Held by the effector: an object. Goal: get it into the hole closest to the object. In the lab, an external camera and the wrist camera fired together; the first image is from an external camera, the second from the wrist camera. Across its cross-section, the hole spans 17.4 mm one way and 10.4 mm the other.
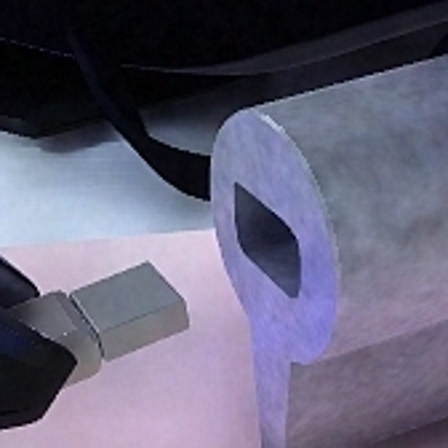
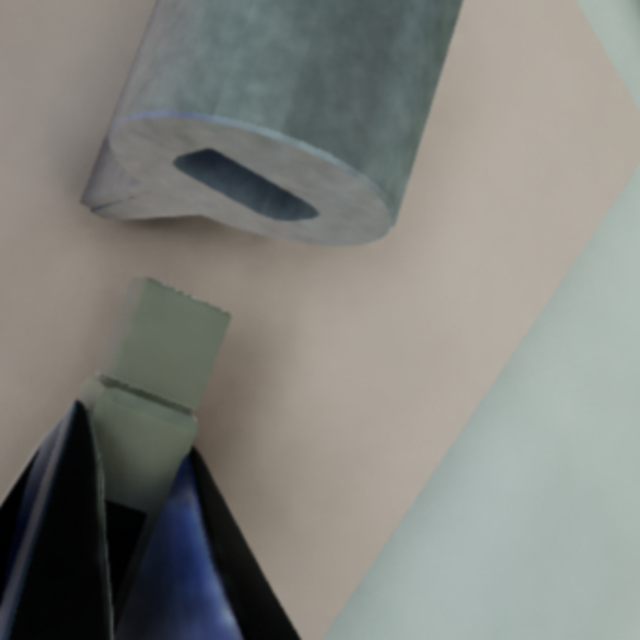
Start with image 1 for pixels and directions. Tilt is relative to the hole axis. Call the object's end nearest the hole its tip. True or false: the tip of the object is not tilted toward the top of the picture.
False
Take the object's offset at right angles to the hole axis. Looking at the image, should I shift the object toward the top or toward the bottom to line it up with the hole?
Shift it toward the top of the image.
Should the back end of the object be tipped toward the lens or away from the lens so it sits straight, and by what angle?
Toward the lens, 2°
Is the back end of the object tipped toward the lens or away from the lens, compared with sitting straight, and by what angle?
Away from the lens, 2°
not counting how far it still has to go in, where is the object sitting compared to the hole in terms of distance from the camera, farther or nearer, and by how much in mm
farther, 3.1 mm
